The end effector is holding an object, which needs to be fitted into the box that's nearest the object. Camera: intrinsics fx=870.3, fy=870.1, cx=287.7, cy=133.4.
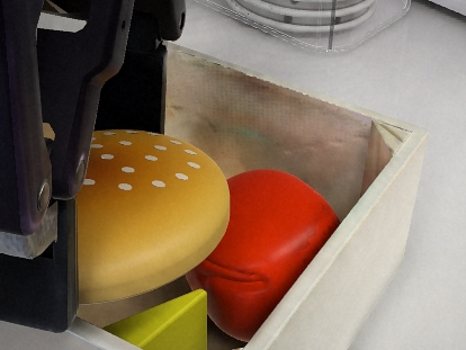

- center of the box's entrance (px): (154, 163)
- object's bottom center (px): (101, 225)
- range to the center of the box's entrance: 27.5 cm
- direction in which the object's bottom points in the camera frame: [0.03, 0.88, 0.48]
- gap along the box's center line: 10.5 mm
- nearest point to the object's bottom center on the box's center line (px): (152, 136)
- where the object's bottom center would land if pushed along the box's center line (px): (104, 254)
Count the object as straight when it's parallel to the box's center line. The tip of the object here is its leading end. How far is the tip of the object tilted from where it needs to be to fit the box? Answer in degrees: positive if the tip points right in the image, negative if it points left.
+3°
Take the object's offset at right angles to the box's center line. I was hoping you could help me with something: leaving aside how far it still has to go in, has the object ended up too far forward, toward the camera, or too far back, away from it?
forward
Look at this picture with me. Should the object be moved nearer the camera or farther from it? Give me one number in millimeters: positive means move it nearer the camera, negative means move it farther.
-38.9 mm
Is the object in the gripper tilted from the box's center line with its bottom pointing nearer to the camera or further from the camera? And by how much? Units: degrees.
8 degrees nearer
